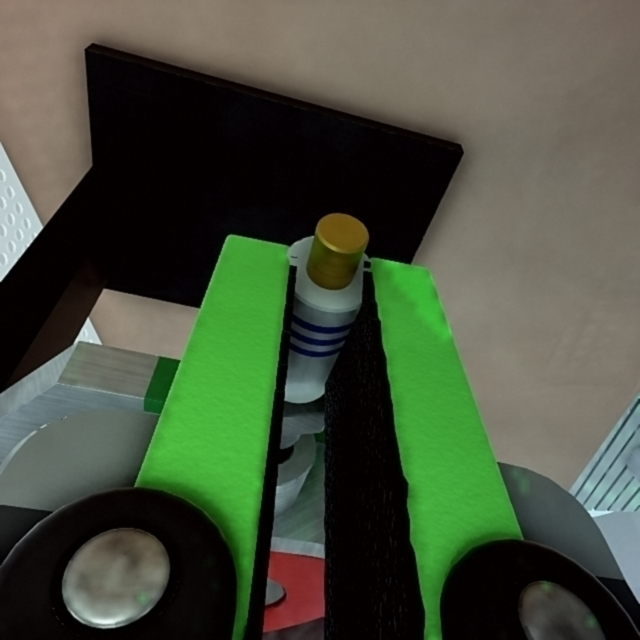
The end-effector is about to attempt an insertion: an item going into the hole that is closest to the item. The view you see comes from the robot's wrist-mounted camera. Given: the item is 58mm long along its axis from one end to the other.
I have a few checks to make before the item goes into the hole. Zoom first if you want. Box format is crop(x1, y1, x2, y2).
crop(170, 280, 410, 520)
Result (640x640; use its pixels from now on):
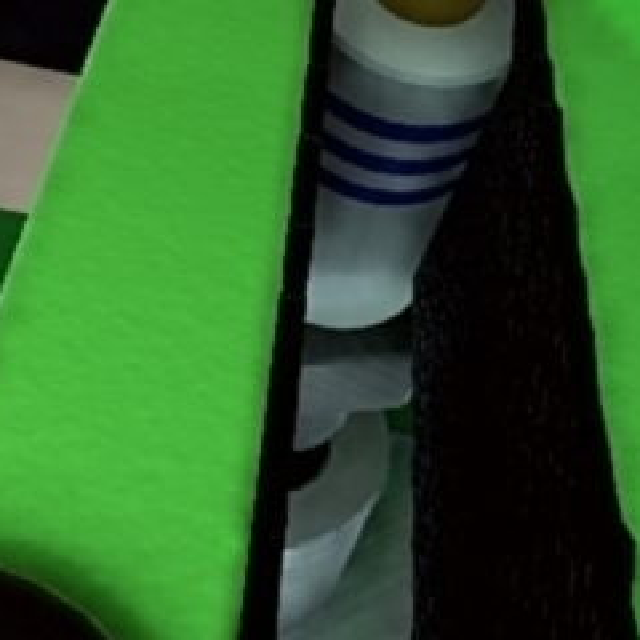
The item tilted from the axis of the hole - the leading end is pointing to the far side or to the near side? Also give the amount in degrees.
13.1° to the far side
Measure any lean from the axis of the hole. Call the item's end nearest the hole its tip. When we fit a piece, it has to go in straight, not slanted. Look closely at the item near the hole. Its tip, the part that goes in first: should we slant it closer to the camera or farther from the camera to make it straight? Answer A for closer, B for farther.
A
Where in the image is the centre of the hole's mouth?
(268, 430)
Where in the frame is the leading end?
(287, 389)
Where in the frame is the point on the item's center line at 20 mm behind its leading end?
(326, 274)
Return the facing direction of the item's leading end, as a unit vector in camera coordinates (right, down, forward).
[-0.19, 0.55, 0.82]
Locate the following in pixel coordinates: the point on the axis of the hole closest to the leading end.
(281, 391)
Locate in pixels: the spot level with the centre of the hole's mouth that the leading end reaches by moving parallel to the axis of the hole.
(274, 429)
